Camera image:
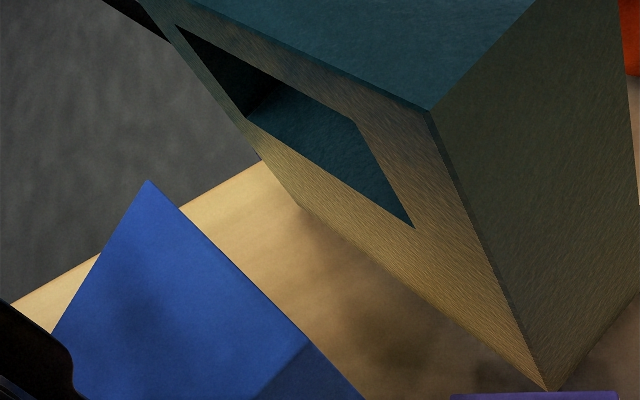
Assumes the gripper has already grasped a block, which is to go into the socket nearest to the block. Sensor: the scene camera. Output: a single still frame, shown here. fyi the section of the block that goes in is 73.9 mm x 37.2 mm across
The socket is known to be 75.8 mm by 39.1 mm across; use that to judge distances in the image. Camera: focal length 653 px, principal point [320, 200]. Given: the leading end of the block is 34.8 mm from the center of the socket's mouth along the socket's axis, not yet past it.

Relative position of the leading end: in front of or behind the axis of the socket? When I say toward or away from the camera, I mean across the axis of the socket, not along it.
behind
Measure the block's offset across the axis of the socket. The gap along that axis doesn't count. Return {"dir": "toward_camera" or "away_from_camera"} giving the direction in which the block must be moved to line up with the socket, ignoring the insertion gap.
{"dir": "toward_camera"}
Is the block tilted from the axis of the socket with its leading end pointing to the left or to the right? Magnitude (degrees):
2° right
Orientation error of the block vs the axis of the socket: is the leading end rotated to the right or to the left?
right
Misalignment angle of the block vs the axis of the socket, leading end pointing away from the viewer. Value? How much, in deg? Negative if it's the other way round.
1
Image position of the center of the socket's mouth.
[286, 119]
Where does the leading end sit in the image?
[252, 283]
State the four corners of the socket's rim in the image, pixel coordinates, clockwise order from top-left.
[172, 22], [353, 120], [416, 230], [245, 118]
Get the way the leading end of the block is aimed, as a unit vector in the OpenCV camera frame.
[0.71, -0.69, 0.18]
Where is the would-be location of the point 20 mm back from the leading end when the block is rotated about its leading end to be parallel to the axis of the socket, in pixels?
[194, 343]
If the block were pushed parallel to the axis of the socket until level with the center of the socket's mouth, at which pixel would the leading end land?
[347, 185]
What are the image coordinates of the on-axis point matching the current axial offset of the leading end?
[185, 218]
